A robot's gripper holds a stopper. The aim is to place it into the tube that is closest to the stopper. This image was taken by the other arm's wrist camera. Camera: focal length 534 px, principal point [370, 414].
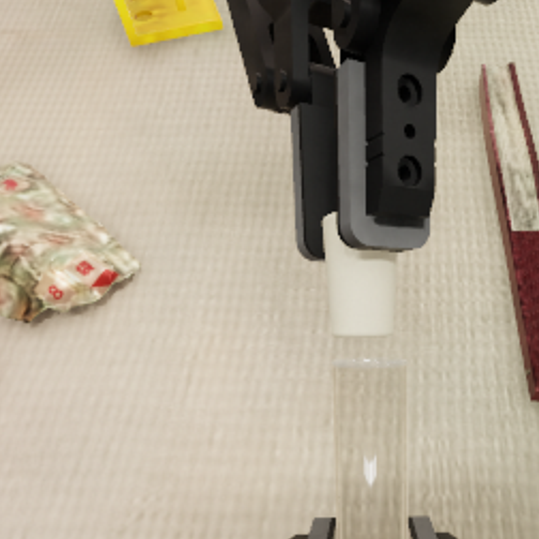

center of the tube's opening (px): [369, 360]
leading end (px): [362, 337]
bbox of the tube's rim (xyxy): [336, 358, 402, 362]
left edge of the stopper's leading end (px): [331, 337]
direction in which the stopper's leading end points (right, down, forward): [0.02, 0.99, 0.16]
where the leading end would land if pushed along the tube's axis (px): [362, 360]
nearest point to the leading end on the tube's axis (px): [369, 336]
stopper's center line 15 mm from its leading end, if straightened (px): [361, 278]
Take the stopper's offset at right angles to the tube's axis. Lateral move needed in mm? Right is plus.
1.7 mm
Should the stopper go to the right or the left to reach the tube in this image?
The right
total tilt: 1°
